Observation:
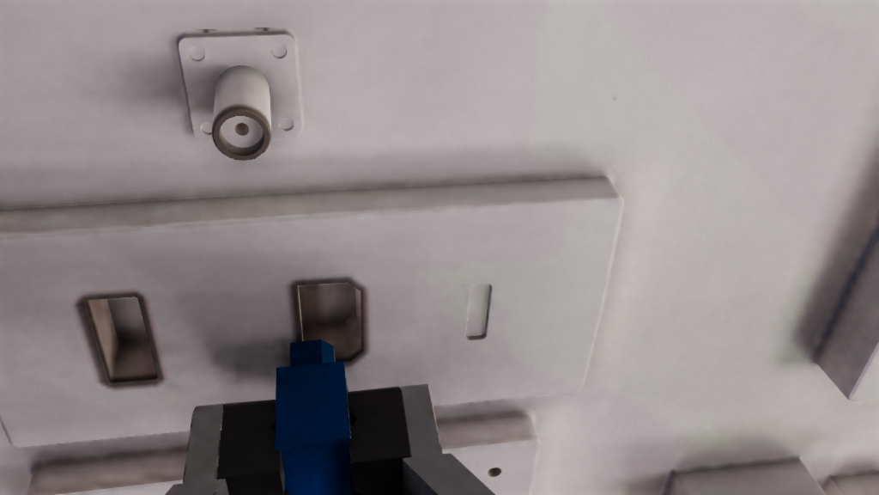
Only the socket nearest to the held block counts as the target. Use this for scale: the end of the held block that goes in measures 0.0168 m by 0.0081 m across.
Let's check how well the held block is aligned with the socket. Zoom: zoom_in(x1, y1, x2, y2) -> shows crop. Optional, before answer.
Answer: zoom_in(200, 195, 500, 495)
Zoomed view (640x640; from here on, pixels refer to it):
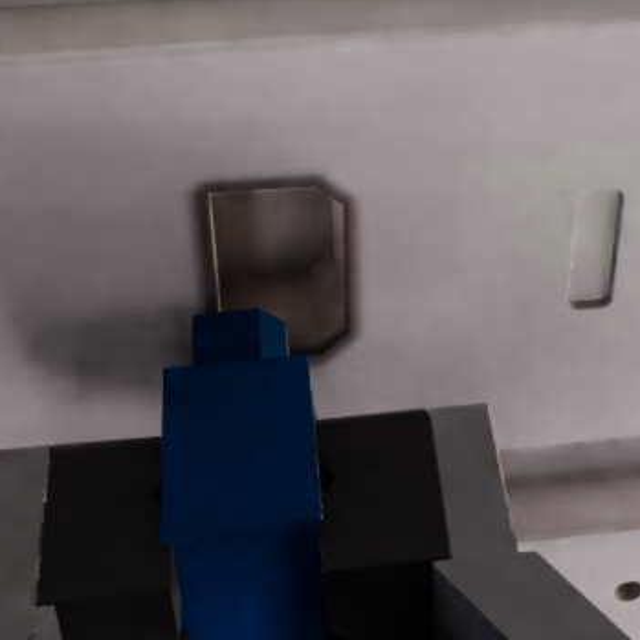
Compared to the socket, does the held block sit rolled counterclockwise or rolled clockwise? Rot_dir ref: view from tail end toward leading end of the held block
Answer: Counterclockwise
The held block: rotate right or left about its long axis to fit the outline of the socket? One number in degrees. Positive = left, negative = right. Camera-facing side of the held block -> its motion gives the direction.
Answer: -3.1
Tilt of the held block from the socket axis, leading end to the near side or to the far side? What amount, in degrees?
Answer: 0.1 degrees to the near side
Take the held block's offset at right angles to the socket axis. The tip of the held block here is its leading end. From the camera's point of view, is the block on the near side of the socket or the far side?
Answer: The far side.
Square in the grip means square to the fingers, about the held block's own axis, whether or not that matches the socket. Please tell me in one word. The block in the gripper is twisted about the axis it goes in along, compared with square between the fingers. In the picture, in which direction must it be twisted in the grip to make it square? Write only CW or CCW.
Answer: CW
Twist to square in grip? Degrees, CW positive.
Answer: +1.9°
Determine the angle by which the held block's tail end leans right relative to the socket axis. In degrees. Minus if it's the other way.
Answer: -0.9
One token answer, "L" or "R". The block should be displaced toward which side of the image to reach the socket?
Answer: R
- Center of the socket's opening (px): [281, 277]
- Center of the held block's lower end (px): [248, 376]
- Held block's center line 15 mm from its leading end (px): [253, 505]
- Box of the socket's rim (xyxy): [209, 188, 347, 360]
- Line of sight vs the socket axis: 42.1 degrees
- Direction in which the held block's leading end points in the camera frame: [-0.16, -0.59, 0.79]
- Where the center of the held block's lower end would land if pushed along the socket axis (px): [247, 364]
